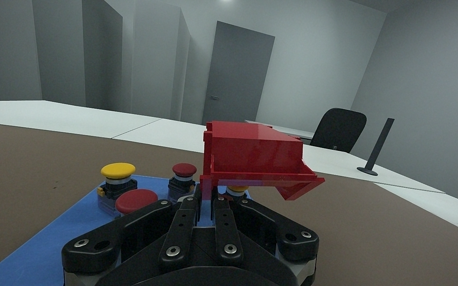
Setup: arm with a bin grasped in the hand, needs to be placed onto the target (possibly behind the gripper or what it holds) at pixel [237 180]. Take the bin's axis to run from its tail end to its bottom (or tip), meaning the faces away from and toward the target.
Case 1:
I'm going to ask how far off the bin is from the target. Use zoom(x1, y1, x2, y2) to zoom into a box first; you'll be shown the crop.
zoom(150, 100, 300, 250)
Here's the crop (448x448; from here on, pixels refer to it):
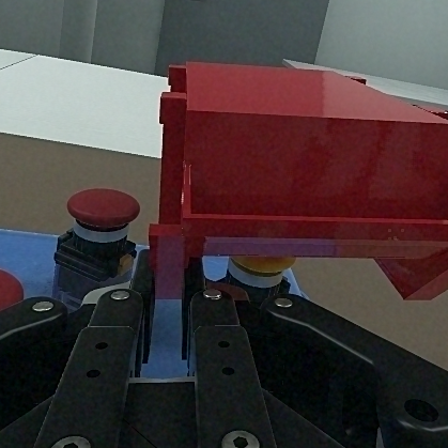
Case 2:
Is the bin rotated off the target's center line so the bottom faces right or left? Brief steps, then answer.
Bottom at (266, 220)
50 mm back along its center line: (275, 130)
If it were straight, that would be at (287, 132)
The difference has a component of 11.7 px left
At about 1.98 px/mm, that's 11.7 / 1.98 = 5.9 mm
Its tail end leans asin(5.9 / 50) = 7° that way, so its bottom points right
Answer: Right
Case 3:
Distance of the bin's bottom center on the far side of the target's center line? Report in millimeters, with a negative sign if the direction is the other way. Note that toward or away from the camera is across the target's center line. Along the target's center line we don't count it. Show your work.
Bottom at (266, 220), target at (261, 241)
Gap along the axis ≈ 11.5 mm
Pushed straight on, it lands at (262, 239)
Its miss has a component of 1.9 px away from the camera
Scale that way ≈ 0.87 px/mm
Offset = 1.9 / 0.87 = 2.2 mm
Answer: +2.2
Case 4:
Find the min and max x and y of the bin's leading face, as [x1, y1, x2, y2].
[152, 172, 432, 302]
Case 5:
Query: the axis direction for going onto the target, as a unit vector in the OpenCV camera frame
[-0.19, 0.95, 0.25]
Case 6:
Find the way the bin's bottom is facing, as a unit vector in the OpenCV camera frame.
[-0.08, 0.97, 0.24]
